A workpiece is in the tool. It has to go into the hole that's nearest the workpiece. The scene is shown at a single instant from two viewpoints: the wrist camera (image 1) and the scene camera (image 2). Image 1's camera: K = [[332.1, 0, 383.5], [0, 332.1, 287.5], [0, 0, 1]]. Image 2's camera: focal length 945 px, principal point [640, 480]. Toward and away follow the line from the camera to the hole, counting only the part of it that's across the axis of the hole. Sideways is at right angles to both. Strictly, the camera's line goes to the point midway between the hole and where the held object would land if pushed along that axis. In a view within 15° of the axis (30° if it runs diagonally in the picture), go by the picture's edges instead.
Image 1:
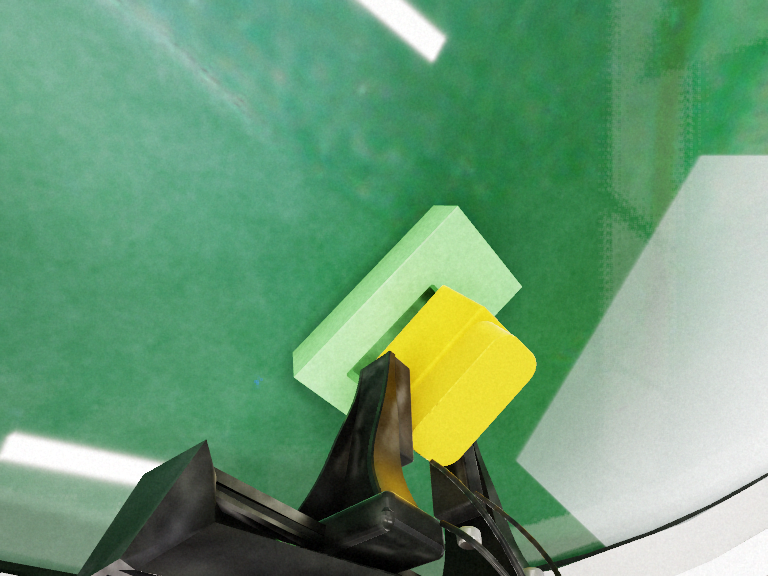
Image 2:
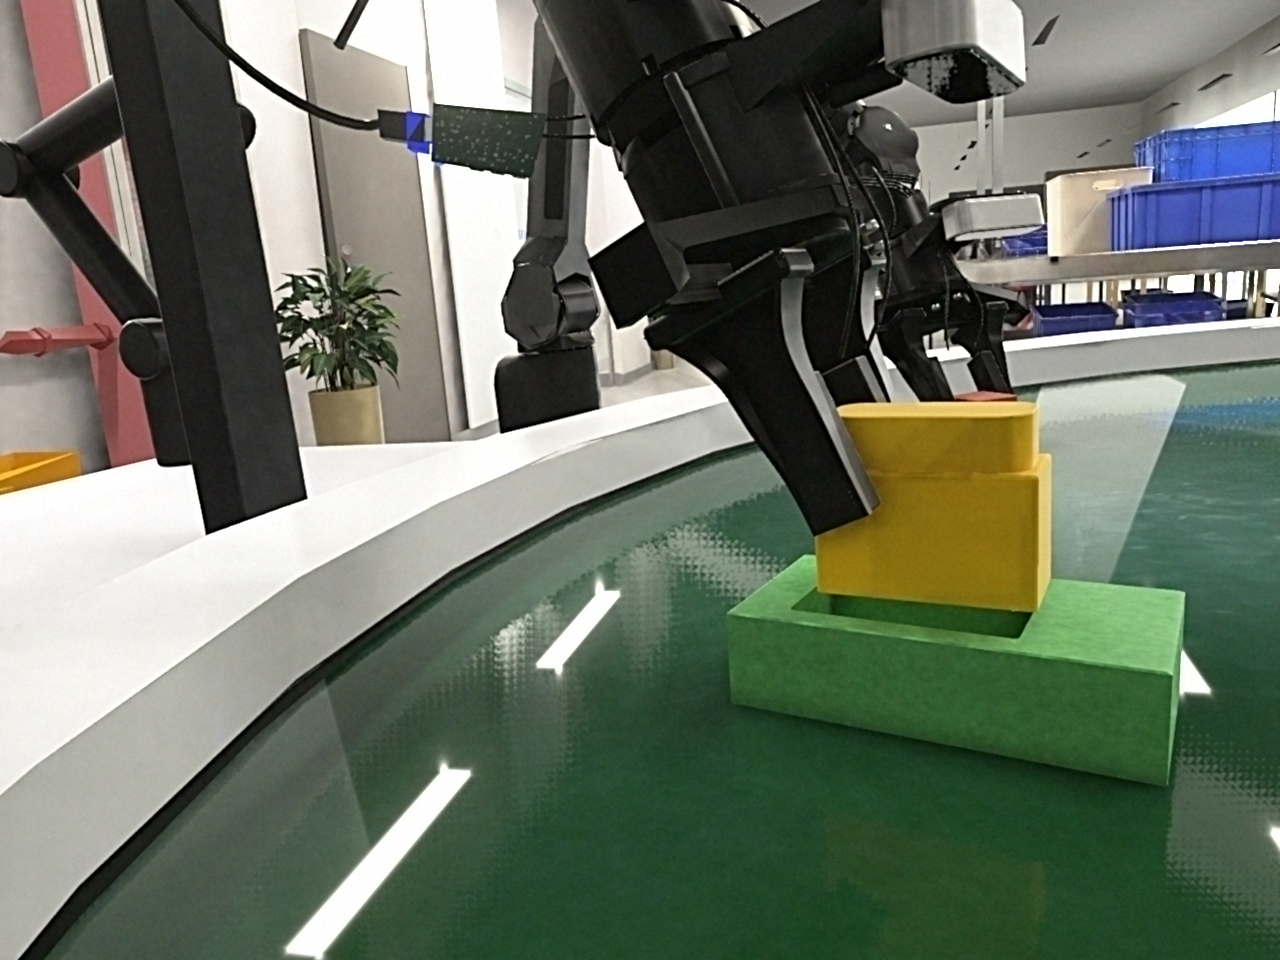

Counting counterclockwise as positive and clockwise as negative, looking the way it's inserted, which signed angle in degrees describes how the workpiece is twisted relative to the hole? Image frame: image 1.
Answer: 2.4°
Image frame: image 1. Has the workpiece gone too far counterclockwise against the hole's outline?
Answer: Yes
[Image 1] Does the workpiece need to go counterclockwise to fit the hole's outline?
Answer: No
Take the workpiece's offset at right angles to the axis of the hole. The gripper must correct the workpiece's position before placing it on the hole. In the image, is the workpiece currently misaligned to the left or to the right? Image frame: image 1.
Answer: To the right
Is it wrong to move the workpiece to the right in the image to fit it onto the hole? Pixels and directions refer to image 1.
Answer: Yes
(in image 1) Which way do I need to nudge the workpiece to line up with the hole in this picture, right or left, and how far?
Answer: Left, 5.9 mm
